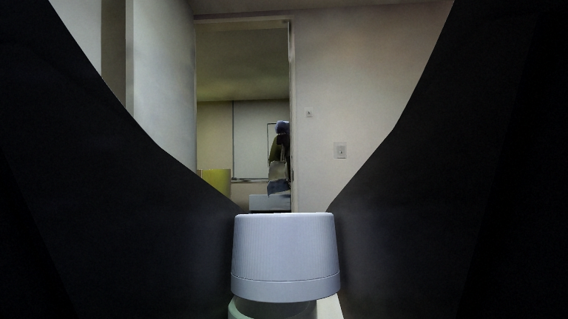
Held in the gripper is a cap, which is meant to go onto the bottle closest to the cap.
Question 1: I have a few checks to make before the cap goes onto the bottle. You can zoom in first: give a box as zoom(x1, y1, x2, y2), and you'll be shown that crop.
zoom(200, 109, 410, 319)
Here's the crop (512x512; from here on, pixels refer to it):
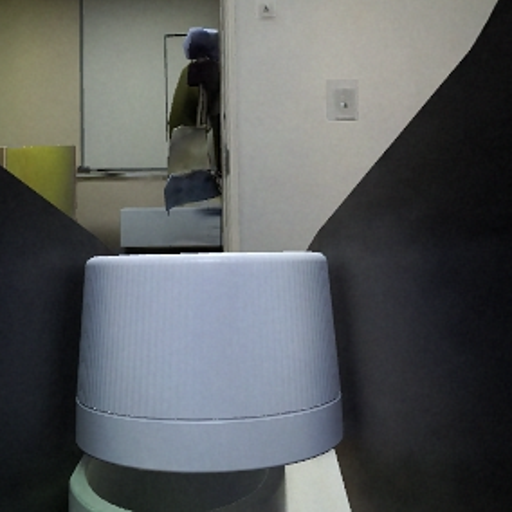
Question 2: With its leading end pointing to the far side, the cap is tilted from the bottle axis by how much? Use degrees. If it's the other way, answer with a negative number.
-11
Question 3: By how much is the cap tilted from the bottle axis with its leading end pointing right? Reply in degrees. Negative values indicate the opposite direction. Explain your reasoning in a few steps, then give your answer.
Leading end at x=209, y=432
20 mm back along its center line: x=206, y=259
If it were straight, that would be at x=206, y=262
The difference has a component of 0.5 px right
At about 8.22 px/mm, that's 0.5 / 8.22 = 0.1 mm
Its back end leans asin(0.1 / 20) = 0° that way
=> 0
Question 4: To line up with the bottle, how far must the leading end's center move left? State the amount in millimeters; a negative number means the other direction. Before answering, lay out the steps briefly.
Leading end at x=209, y=432, bottle at x=177, y=462
Gap along the axis ≈ 3.3 mm
Pushed straight on, it lands at x=210, y=461
Its miss has a component of 32.6 px right
Scale that way ≈ 8.5 px/mm
Offset = 32.6 / 8.5 = 3.8 mm
=> 3.8
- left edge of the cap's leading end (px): x=77, y=436
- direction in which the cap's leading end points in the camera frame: [0.02, 0.98, -0.21]
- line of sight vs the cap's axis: 77 degrees
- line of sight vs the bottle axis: 64 degrees
